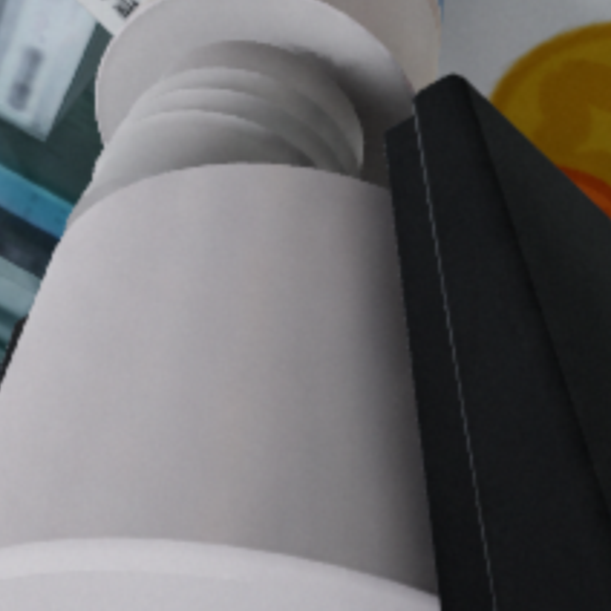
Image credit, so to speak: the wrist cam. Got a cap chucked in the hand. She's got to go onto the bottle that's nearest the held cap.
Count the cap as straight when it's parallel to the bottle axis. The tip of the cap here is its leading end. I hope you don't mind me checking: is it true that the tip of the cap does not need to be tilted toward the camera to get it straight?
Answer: Yes

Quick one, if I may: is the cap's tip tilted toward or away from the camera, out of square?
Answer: Toward

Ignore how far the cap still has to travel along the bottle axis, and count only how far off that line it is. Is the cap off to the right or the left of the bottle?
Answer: It's off to the right.

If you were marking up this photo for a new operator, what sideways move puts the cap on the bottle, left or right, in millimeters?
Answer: Left, 8.5 mm

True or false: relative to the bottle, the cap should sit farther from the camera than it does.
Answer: True

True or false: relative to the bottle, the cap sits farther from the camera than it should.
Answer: False

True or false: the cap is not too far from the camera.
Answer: True

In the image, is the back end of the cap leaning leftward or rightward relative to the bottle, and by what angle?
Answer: Rightward, 8.6°

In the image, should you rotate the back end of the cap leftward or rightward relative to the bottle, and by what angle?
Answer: Leftward, 8.6°
